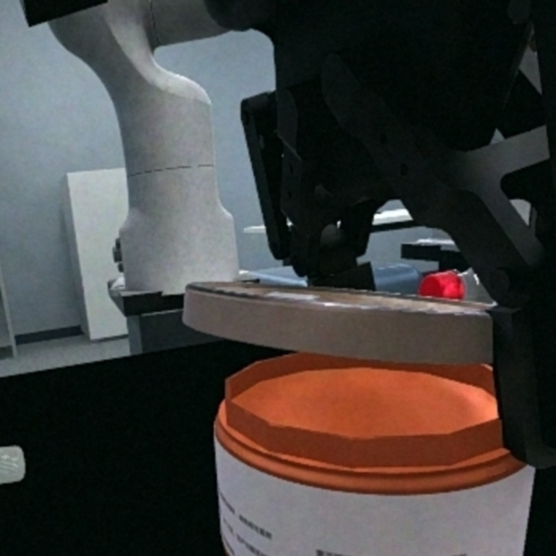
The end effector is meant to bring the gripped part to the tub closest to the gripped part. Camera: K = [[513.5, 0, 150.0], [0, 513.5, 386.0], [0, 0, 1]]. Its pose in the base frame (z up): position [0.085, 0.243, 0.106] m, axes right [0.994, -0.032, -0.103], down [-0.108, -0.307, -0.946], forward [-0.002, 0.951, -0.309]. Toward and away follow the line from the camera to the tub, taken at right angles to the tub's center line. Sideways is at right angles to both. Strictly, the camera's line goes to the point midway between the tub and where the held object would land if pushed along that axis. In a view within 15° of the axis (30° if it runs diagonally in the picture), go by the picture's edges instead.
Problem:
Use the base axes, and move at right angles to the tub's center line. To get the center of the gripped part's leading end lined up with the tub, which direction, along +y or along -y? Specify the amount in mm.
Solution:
3.7 mm -y
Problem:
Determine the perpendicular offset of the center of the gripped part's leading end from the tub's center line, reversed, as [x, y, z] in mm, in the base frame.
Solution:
[6.4, -3.7, 0.0]
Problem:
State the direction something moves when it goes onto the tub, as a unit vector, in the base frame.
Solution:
[0.00, 0.00, -1.00]
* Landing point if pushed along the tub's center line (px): x=332, y=381
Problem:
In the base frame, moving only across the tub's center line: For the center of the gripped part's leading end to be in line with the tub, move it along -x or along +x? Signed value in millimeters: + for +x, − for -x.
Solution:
6.4
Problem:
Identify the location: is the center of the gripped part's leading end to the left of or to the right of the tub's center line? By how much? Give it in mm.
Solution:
7.3 mm left
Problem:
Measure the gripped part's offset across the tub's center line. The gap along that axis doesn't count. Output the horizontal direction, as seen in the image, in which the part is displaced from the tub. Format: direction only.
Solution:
left
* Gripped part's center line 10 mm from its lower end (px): x=338, y=296
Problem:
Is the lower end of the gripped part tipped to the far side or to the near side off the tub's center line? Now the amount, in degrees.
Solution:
7° to the near side
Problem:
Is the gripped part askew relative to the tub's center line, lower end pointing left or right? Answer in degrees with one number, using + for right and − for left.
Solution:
-8
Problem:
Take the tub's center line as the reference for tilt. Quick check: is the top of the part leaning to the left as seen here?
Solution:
No.
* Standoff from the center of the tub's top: 14.8 mm
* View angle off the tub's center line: 71°
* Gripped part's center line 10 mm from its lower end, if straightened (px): x=333, y=297
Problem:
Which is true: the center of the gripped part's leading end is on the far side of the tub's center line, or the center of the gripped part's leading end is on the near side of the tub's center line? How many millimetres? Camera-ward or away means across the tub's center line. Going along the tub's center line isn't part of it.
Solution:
1.1 mm to the far side
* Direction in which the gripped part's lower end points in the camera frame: [-0.07, 0.97, 0.25]
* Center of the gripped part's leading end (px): x=332, y=332
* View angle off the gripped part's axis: 83°
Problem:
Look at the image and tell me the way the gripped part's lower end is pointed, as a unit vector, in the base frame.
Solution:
[-0.17, -0.06, -0.98]
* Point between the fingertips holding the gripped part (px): x=434, y=407
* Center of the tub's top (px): x=359, y=382
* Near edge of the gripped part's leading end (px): x=330, y=356
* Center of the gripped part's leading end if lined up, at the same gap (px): x=360, y=332
